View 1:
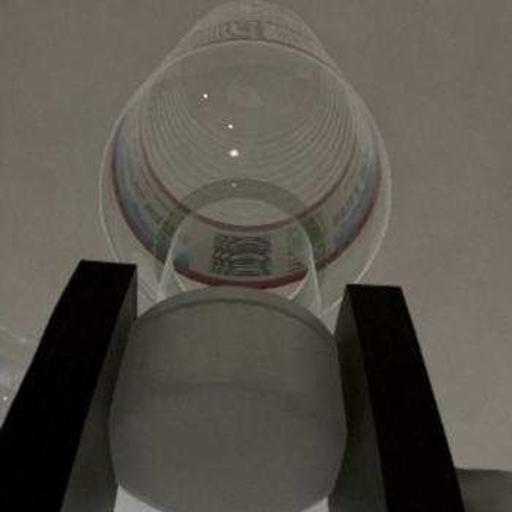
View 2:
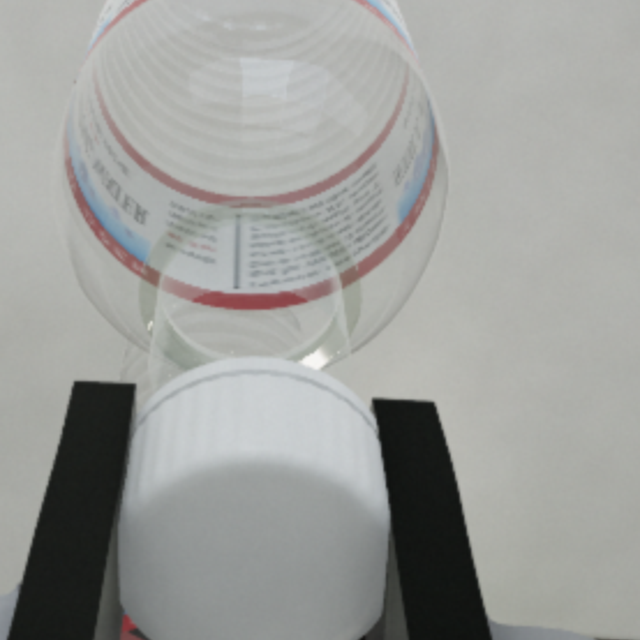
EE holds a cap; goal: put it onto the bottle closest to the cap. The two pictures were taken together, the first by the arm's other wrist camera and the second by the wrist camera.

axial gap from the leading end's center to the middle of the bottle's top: 30 mm
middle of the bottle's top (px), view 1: (240, 264)
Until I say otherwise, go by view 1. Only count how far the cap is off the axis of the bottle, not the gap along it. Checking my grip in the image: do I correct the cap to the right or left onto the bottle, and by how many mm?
Right, 1 mm
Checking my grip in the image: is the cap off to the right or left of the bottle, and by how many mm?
Left, 1 mm
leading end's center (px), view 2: (254, 468)
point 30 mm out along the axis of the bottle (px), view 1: (234, 376)
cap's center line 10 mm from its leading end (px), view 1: (225, 434)
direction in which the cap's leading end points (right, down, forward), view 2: [0.01, -0.35, 0.94]
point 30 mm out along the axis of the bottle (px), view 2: (248, 468)
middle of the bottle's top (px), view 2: (250, 301)
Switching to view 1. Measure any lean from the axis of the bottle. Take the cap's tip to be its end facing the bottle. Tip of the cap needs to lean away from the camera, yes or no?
Yes
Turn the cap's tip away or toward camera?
away
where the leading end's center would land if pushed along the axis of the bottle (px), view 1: (236, 263)
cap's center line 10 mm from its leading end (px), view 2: (254, 536)
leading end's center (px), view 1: (229, 374)
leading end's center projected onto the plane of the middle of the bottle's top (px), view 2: (255, 302)
